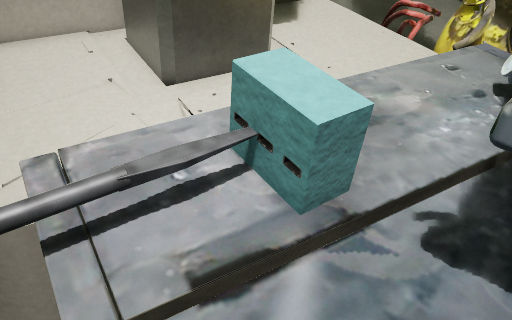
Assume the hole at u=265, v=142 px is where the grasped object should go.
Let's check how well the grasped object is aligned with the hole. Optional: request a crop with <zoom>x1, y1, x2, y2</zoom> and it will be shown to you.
<zoom>190, 100, 290, 200</zoom>
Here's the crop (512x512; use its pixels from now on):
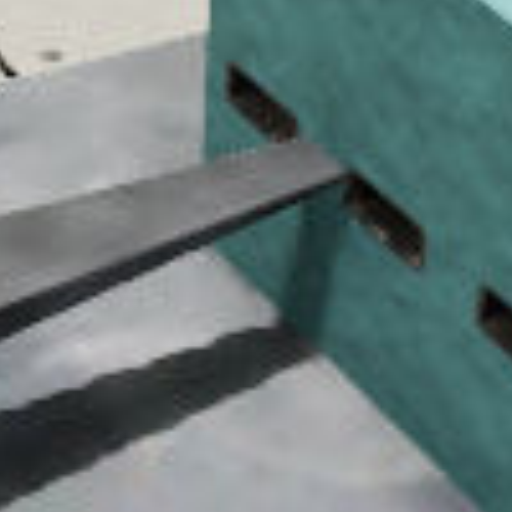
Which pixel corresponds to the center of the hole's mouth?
(384, 219)
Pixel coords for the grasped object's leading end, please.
(327, 158)
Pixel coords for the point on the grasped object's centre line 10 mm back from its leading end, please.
(209, 199)
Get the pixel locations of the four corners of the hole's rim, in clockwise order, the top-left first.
(351, 168), (422, 230), (417, 270), (347, 207)
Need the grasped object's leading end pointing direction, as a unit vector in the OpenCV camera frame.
[0.81, -0.32, 0.50]
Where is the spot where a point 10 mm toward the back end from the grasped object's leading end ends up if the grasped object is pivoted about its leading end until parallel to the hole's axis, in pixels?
(208, 199)
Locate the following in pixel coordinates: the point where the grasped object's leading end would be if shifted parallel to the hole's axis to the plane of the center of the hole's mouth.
(334, 155)
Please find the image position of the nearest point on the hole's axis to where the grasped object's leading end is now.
(376, 221)
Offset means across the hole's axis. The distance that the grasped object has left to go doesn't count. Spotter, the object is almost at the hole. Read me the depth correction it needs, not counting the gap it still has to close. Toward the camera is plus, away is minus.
+3.4 mm
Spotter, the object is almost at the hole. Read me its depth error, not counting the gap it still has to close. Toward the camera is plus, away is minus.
-3.4 mm
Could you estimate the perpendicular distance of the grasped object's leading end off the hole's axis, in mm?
6.4
